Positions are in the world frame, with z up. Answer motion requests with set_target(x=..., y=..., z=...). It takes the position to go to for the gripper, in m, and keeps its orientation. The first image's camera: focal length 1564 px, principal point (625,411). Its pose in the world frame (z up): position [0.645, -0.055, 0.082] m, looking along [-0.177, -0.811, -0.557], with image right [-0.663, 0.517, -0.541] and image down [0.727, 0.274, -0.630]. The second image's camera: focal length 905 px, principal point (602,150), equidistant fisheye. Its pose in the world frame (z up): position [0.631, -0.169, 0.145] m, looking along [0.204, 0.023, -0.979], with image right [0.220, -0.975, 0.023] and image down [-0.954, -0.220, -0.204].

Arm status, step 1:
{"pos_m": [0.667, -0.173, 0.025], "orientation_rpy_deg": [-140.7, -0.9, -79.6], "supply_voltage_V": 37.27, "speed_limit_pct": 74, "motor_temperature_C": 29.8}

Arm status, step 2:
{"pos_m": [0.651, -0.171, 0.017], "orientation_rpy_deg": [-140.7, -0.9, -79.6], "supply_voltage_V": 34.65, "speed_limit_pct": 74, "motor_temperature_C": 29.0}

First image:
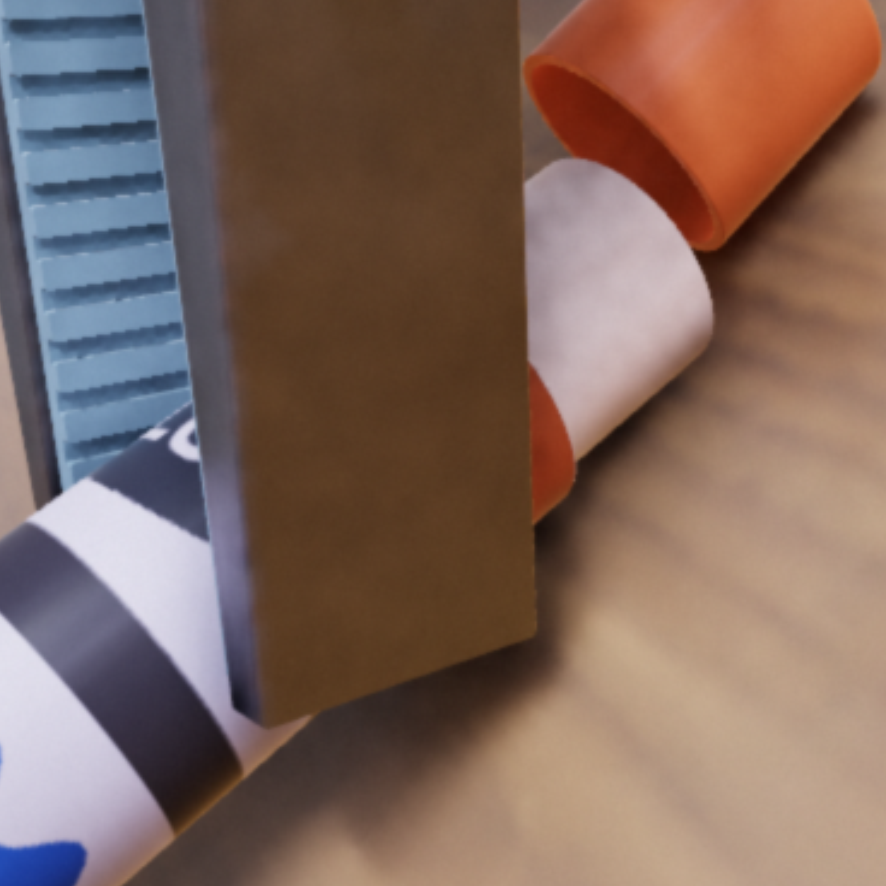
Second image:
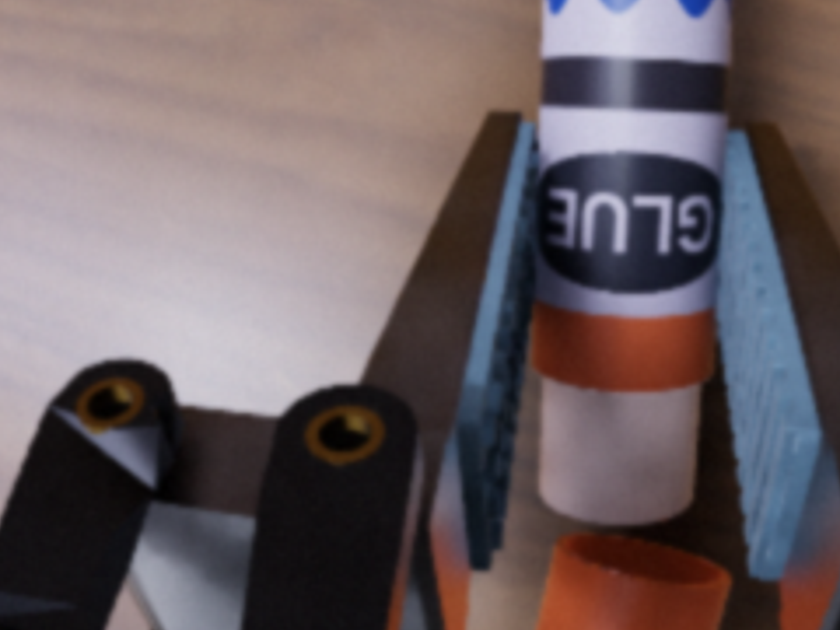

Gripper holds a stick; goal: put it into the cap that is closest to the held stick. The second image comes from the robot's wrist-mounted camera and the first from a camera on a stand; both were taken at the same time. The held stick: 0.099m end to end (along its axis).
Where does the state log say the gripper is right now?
[0.651, -0.171, 0.017]

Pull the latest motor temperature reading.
29.0 C
